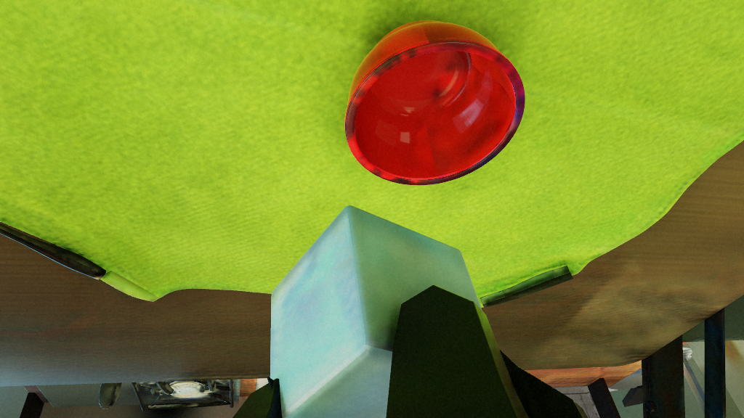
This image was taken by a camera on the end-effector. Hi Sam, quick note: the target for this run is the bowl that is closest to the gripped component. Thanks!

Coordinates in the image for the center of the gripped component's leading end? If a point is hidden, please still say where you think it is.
(365, 269)
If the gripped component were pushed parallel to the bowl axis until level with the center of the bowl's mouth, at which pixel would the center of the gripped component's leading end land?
(343, 91)
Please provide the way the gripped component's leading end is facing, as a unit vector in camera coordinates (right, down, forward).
[-0.14, -0.70, 0.70]
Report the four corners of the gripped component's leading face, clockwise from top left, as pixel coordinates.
(347, 199), (461, 247), (377, 320), (269, 291)
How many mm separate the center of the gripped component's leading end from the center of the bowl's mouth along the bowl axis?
50.5 mm
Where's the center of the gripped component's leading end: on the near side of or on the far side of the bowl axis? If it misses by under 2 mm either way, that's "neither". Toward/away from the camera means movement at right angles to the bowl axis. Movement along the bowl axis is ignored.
near side
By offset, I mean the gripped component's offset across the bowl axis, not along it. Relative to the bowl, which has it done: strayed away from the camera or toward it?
toward
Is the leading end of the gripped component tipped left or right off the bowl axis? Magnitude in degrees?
3 deg left
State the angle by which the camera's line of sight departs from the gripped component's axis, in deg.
52
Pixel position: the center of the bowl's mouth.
(435, 124)
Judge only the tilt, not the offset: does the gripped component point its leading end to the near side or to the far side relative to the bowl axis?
far side
